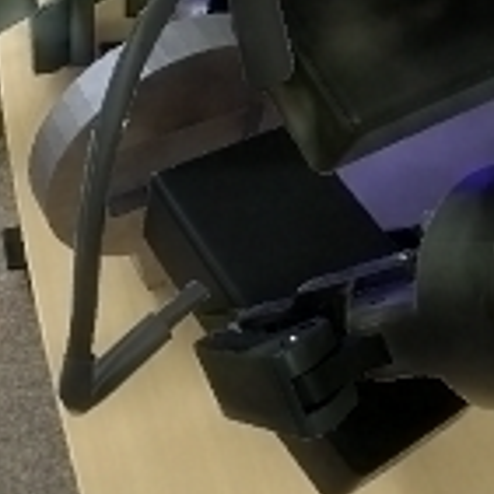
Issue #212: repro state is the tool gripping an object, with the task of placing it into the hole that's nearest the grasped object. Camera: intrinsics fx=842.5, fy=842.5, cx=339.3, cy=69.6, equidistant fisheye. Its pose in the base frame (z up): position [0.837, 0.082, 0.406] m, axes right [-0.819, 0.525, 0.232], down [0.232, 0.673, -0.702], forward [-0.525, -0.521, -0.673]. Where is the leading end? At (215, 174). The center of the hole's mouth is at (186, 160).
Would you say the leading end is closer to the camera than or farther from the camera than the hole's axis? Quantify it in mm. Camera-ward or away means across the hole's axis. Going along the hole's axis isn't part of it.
Unclear from this view: probably between 9 mm closer and 4 mm farther. A closer look or another angle would help.
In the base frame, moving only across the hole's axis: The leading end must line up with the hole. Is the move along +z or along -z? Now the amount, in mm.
Unclear from this view: probably between 13 mm -z and 2 mm -z. A closer look or another angle would help.
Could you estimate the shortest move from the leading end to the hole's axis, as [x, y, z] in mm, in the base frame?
[5.3, 0.3, -6.0]
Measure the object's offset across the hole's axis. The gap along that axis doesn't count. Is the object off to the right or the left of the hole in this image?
The right
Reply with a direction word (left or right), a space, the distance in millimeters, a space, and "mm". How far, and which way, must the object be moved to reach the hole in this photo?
left 7 mm
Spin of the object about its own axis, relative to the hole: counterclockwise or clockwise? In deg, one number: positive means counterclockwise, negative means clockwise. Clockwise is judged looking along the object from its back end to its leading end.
-3
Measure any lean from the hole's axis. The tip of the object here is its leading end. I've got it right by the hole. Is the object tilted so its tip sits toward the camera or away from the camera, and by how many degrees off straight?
Tip toward the camera, 3°
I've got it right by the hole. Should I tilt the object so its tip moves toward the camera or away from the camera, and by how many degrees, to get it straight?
Tip away from the camera, 3°
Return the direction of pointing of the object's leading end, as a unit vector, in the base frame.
[0.09, -1.00, 0.04]
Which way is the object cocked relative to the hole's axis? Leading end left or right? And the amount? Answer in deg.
Left, 1°
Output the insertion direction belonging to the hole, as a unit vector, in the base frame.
[0.05, -1.00, 0.00]
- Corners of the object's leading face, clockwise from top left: (149, 170), (292, 117), (270, 176), (139, 230)
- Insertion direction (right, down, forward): [-0.56, -0.66, 0.50]
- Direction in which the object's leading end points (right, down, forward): [-0.59, -0.68, 0.45]
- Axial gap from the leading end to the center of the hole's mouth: 16 mm
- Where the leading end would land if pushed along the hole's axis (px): (198, 148)
